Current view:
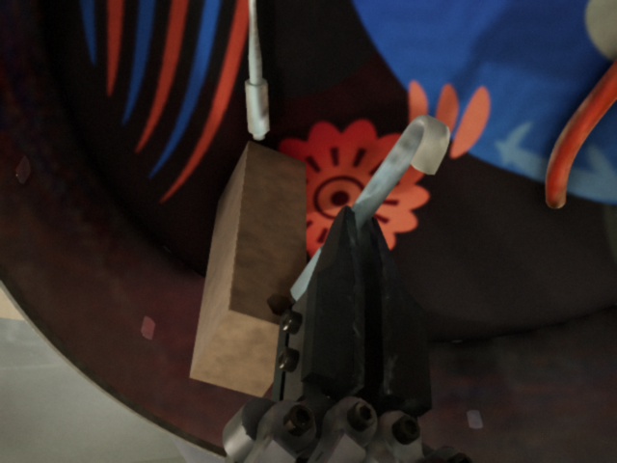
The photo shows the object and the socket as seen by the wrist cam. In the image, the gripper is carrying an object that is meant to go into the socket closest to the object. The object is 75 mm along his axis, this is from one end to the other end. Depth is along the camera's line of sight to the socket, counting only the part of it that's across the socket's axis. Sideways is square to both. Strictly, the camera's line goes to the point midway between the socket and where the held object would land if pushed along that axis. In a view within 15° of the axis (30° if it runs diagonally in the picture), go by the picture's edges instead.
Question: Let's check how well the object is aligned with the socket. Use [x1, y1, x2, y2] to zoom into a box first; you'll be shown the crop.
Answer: [250, 230, 360, 340]
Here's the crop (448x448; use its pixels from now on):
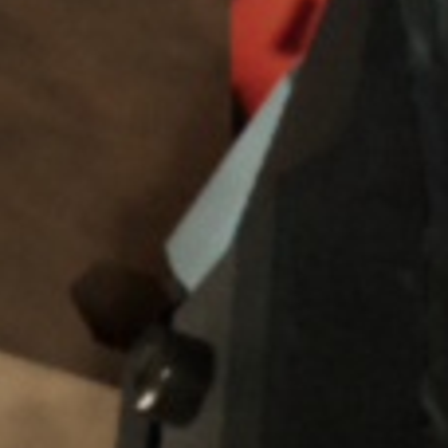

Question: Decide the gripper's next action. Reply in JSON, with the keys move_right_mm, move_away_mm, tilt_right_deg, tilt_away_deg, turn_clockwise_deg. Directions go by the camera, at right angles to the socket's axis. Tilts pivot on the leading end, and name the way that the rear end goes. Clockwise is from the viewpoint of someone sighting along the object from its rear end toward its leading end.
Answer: {"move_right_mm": -3.7, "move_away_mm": -4.7, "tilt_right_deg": -1, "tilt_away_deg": -1, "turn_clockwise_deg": 0}

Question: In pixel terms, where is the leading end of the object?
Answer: (191, 300)

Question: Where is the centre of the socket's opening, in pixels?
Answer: (127, 309)

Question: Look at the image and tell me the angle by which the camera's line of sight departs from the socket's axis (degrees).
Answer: 47.8°

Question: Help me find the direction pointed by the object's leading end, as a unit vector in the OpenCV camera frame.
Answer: [-0.46, 0.68, 0.57]

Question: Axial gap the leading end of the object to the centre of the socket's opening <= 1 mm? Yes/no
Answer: Yes

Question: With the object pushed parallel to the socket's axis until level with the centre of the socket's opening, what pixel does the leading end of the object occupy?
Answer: (190, 301)

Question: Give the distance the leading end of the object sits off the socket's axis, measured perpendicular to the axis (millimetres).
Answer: 6 mm
